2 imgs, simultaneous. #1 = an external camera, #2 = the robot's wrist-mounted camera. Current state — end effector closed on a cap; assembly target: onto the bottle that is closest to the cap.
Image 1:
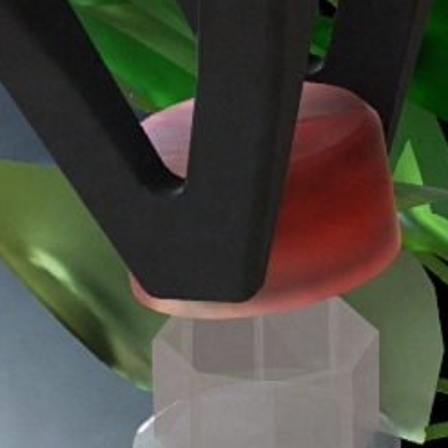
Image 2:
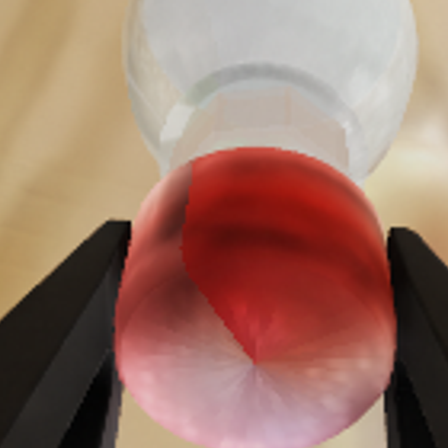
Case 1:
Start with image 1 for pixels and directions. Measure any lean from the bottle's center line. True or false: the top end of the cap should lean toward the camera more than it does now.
True
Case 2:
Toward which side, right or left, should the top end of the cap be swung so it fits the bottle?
right
